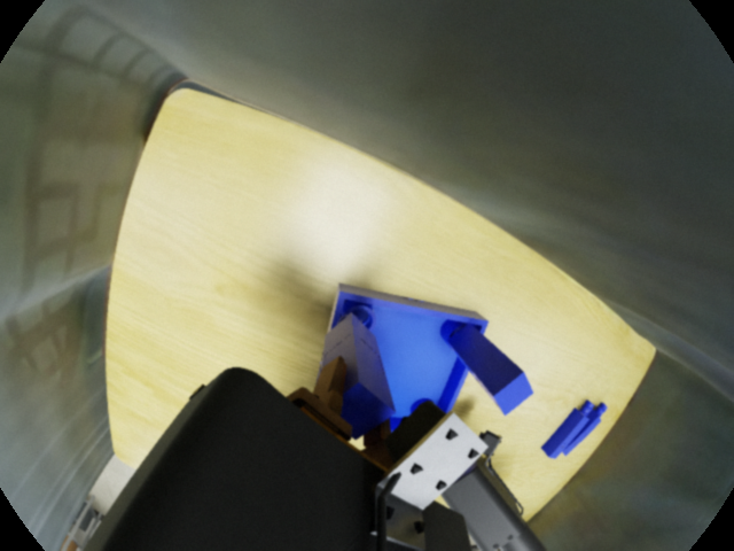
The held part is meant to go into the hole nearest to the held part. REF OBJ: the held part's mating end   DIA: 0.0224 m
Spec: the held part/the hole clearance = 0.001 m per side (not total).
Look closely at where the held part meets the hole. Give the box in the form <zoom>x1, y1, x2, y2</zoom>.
<zoom>290, 270, 410, 390</zoom>
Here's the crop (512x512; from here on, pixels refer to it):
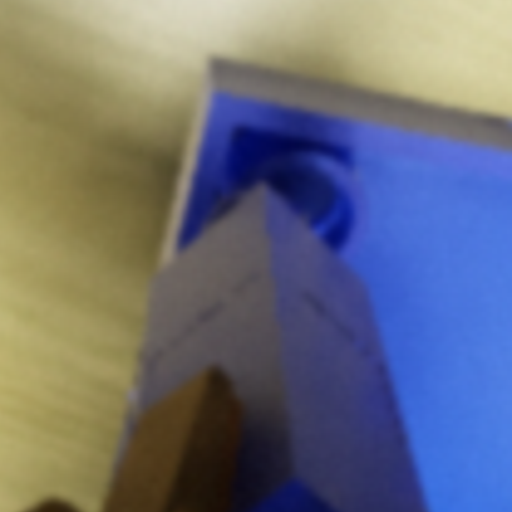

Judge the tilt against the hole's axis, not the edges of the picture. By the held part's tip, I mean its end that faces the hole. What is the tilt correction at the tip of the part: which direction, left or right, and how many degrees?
Left, 2.0°

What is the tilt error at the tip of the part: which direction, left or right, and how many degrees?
Right, 2.0°

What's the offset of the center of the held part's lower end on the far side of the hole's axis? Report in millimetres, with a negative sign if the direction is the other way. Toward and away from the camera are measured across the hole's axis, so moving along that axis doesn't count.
-2.7

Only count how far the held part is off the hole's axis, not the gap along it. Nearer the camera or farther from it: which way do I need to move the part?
Farther from it.

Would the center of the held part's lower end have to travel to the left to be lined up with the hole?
No

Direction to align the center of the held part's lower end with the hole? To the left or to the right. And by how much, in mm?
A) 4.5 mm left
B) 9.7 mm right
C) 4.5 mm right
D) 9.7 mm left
B

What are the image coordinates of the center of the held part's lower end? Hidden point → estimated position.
(254, 231)

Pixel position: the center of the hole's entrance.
(298, 218)

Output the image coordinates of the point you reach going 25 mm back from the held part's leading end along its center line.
(258, 281)

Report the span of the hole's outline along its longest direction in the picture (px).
112

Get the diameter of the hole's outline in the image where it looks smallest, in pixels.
101

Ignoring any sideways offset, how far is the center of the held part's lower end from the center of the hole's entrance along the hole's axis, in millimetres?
Can't tell exactly at this size: roughly 0 to 17 mm. A closer look would help.

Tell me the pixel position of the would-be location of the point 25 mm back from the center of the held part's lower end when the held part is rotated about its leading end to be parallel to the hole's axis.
(263, 281)

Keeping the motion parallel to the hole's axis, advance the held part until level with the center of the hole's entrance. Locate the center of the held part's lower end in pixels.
(252, 216)
